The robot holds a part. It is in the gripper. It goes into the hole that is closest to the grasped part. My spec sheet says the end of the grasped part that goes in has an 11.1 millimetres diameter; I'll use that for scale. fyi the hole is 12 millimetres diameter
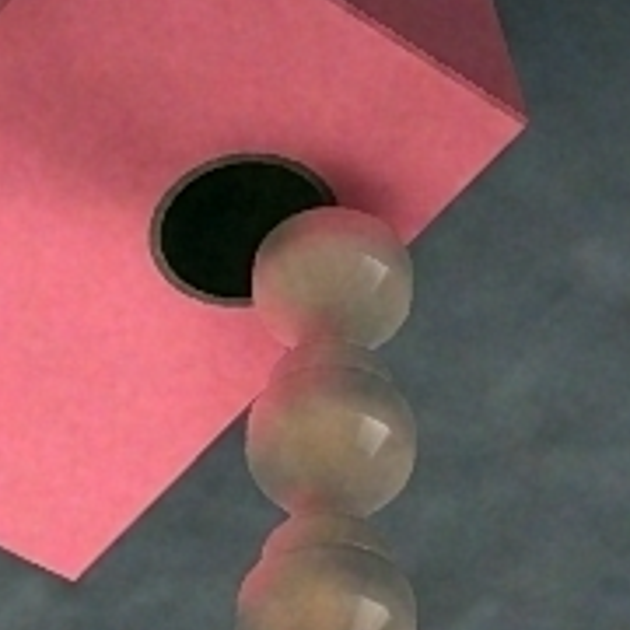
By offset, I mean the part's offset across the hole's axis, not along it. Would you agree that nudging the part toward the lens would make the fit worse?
No
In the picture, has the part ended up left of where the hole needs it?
No
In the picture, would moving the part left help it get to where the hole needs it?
Yes
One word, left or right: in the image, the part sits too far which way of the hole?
right
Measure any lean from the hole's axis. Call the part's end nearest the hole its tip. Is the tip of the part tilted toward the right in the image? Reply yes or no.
yes
